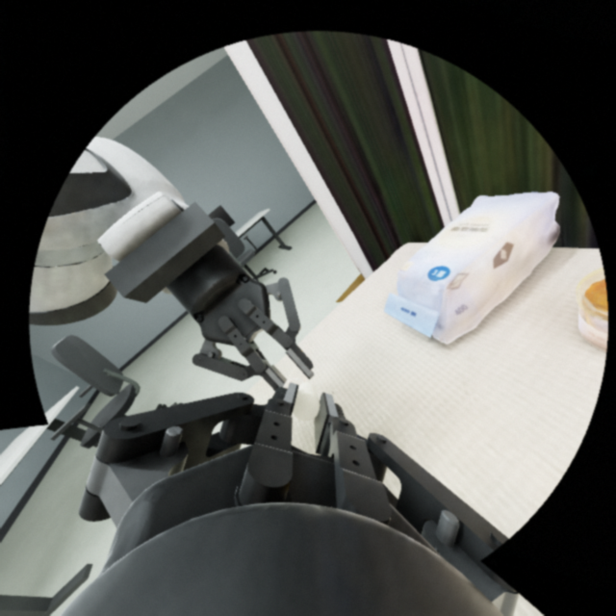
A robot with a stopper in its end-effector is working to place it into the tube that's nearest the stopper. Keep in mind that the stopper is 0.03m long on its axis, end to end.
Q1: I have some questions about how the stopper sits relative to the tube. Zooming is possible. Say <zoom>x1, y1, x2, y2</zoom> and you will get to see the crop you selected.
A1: <zoom>240, 320, 340, 420</zoom>
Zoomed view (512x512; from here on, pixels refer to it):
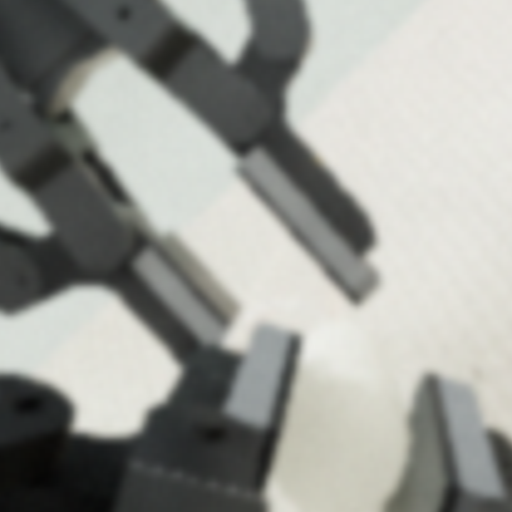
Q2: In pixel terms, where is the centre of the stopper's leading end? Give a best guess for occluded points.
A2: (341, 372)
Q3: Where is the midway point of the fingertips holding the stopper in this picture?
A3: (342, 442)
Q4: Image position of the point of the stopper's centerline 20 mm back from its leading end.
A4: (339, 419)
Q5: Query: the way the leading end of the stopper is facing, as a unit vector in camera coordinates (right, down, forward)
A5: [0.01, 0.05, 1.00]
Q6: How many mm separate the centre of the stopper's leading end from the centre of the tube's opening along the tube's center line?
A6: Hard to tell when looking along the axis: about 0 to 15 mm. A side view would settle it.
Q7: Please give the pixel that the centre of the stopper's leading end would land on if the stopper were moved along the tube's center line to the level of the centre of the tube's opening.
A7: (341, 369)
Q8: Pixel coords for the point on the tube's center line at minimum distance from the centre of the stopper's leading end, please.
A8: (282, 368)
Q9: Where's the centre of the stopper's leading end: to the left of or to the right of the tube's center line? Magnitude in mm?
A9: Right, 9 mm
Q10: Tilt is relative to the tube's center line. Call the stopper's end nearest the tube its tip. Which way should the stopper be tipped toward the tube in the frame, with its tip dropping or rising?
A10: dropping
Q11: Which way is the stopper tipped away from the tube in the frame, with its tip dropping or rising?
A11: rising
